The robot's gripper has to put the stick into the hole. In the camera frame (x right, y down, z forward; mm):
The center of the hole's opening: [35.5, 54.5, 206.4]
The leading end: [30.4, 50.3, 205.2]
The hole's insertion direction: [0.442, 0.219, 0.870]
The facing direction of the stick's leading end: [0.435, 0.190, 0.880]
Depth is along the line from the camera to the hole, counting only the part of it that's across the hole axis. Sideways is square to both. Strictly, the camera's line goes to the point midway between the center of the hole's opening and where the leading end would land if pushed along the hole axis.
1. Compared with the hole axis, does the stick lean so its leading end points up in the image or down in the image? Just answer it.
Up
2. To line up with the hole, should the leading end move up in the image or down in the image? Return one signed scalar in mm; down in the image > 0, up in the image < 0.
+3.8
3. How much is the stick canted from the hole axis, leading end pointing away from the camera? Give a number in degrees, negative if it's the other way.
+0.4
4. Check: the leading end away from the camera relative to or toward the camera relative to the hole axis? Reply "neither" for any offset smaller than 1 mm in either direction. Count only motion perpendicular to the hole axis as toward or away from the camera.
Away
